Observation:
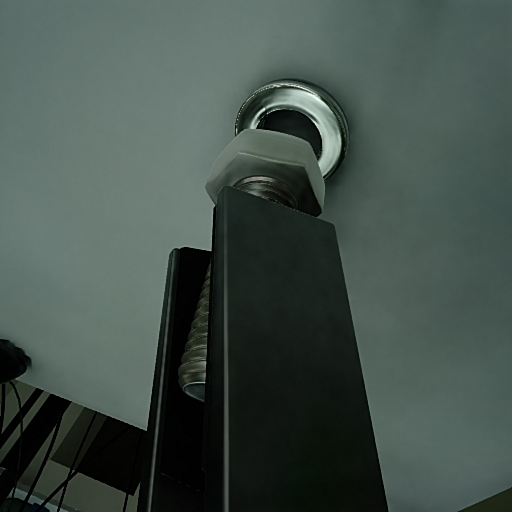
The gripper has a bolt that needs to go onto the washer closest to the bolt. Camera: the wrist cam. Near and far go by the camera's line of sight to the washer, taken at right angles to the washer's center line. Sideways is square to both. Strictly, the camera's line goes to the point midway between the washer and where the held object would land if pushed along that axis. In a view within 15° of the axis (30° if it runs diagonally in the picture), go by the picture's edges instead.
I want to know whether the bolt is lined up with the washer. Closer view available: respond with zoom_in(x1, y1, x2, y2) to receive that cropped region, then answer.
zoom_in(160, 20, 400, 260)
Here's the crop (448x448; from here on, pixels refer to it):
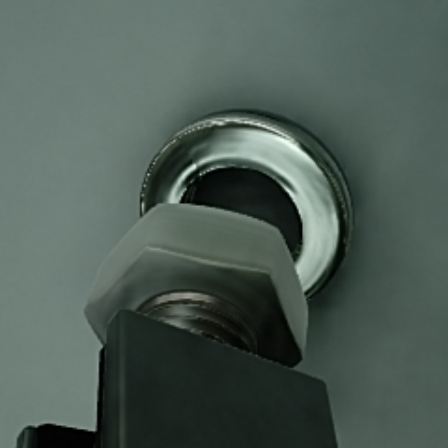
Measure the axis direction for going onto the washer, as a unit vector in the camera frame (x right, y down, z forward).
[0.32, -0.68, 0.66]
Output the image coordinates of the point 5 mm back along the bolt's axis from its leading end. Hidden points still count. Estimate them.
[200, 306]
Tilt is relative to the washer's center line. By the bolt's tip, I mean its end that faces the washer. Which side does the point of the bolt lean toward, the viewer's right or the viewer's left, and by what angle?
The viewer's left, 11°
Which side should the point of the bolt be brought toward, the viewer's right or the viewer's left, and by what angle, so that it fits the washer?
The viewer's right, 11°
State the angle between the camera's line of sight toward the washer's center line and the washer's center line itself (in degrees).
32
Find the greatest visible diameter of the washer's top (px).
216
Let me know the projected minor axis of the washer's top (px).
190
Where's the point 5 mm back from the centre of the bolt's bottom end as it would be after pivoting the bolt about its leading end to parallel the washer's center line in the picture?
[195, 302]
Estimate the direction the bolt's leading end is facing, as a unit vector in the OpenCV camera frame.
[0.17, -0.79, 0.58]
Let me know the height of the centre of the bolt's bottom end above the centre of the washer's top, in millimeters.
15
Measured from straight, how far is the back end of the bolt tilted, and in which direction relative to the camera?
4°, away from the camera
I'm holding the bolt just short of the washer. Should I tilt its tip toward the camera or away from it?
Away from the camera.
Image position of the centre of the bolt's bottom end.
[204, 285]
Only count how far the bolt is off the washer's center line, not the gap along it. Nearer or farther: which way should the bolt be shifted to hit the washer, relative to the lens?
Nearer
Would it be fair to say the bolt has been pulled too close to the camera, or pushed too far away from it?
pushed
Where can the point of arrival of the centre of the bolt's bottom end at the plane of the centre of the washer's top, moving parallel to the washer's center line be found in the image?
[231, 236]
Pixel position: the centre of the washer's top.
[238, 228]
